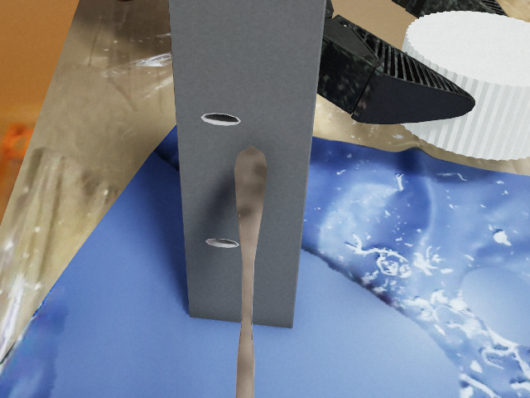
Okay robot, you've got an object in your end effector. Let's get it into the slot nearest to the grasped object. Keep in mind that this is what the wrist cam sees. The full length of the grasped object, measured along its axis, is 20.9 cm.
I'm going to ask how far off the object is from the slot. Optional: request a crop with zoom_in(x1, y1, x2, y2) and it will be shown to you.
zoom_in(140, 50, 340, 250)
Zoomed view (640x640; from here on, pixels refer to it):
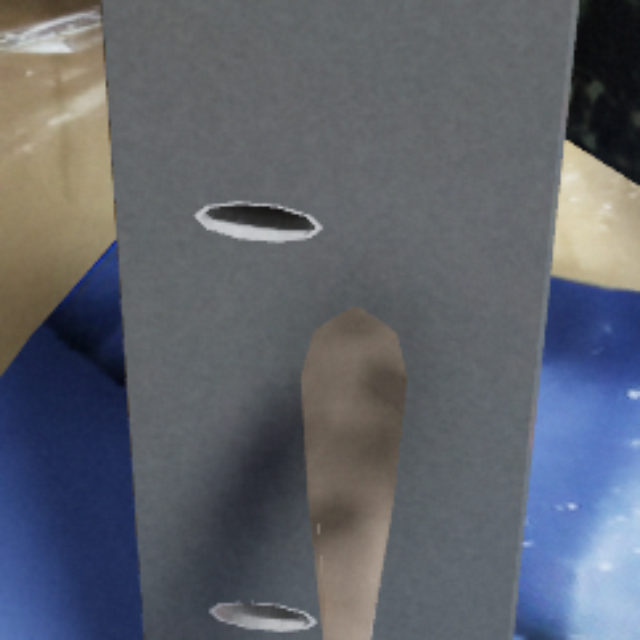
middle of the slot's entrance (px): (258, 222)
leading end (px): (355, 309)
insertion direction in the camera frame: [0.11, -0.63, 0.77]
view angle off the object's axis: 42.4°
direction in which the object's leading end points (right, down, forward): [0.00, -0.74, 0.68]
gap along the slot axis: 10.6 mm
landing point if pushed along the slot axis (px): (369, 248)

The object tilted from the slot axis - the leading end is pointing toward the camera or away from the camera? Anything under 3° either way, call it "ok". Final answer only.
toward

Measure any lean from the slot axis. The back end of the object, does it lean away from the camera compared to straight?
Yes

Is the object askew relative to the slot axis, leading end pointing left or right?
left

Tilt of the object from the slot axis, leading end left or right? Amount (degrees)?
left, 8.1°
